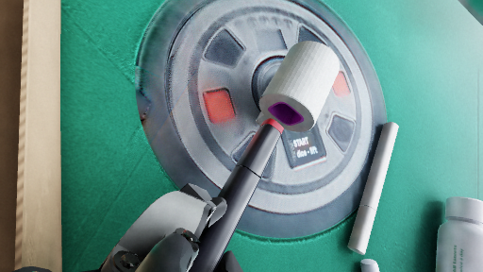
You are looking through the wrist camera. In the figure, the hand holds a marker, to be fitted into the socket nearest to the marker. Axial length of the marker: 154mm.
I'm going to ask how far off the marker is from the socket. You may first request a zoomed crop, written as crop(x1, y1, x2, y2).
crop(220, 80, 340, 200)
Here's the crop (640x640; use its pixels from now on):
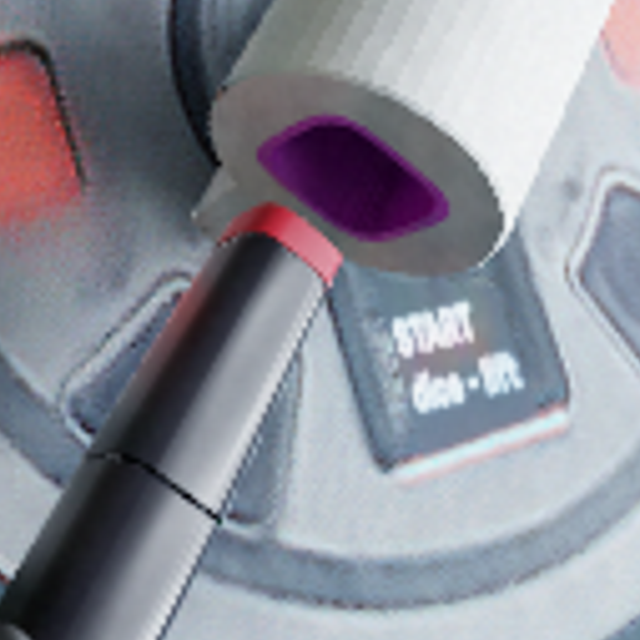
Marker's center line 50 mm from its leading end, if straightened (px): (90, 603)
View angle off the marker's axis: 60°
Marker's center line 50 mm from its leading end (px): (90, 599)
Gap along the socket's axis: 9.9 mm
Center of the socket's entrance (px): (350, 181)
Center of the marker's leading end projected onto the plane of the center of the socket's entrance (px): (320, 174)
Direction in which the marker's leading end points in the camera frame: [0.47, -0.79, 0.40]
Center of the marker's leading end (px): (287, 236)
